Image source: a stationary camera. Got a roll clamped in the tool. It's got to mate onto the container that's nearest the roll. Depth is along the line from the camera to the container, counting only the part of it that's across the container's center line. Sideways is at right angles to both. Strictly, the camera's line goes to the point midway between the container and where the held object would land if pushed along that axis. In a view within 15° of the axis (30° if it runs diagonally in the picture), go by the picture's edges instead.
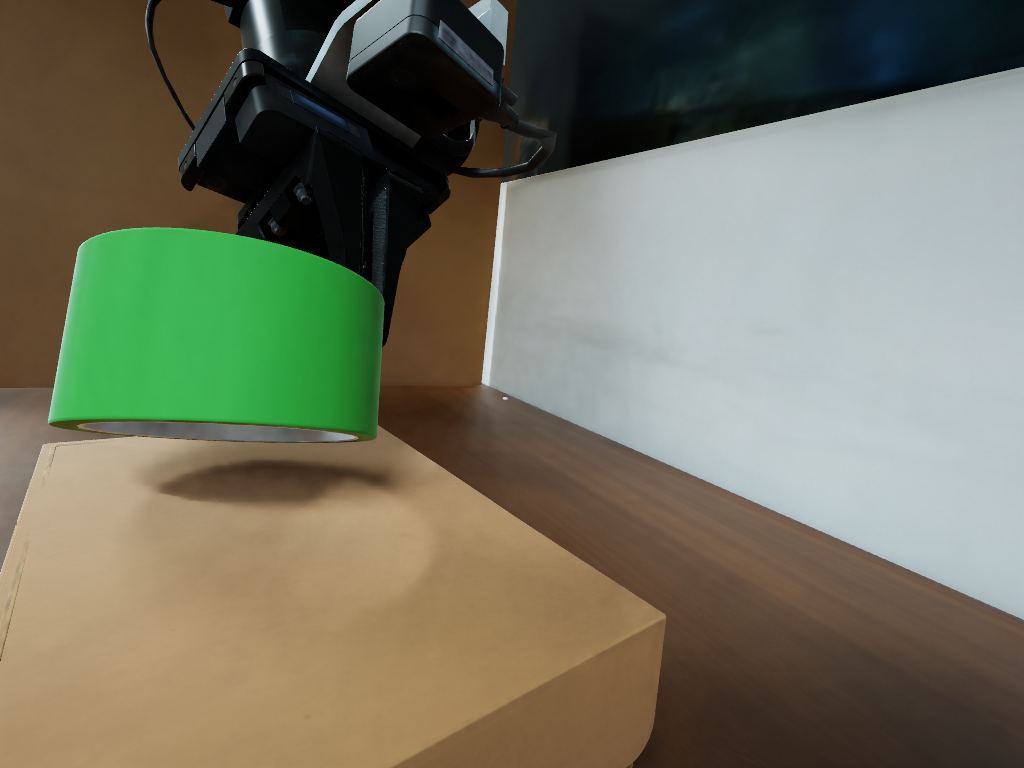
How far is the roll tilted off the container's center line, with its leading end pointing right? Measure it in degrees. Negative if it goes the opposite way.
-4
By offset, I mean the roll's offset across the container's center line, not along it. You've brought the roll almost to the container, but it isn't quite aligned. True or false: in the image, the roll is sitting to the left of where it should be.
True
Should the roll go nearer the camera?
Yes
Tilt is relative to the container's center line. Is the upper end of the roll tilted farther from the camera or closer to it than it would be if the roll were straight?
farther
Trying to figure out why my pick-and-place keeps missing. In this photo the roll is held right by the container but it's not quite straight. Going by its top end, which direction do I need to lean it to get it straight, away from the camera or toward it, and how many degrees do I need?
Toward the camera, 21°
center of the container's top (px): [293, 511]
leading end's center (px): [232, 434]
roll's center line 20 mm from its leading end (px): [239, 374]
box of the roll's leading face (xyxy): [47, 419, 376, 443]
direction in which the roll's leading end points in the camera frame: [-0.01, 0.98, -0.18]
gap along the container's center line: 22.7 mm
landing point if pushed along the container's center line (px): [231, 499]
